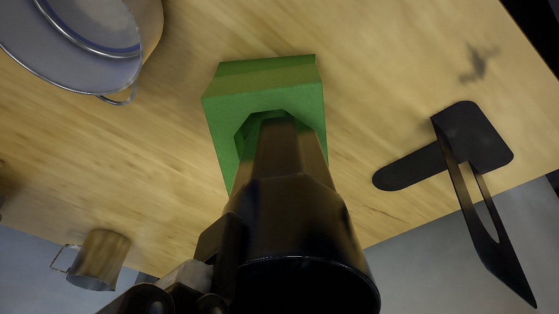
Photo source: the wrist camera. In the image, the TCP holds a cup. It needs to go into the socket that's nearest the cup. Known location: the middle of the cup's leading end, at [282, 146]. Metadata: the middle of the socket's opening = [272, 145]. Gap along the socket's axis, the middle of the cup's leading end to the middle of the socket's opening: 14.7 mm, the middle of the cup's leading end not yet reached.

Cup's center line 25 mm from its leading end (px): [282, 166]
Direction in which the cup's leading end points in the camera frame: [-0.01, -0.57, 0.82]
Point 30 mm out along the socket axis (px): [271, 165]
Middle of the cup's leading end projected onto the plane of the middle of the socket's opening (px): [281, 137]
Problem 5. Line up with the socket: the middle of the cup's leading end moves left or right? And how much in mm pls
7.1 mm left
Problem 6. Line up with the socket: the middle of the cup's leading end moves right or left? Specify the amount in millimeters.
7.1 mm left
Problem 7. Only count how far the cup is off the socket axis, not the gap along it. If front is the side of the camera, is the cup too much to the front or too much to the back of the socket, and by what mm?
Too much to the front, 6.6 mm.
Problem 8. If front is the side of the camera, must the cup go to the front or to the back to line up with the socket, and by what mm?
To the back, 6.6 mm.
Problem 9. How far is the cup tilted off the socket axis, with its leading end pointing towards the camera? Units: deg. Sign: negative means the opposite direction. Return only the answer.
4
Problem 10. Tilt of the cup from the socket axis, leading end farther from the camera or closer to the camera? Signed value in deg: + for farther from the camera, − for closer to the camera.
-4
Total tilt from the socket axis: 4°
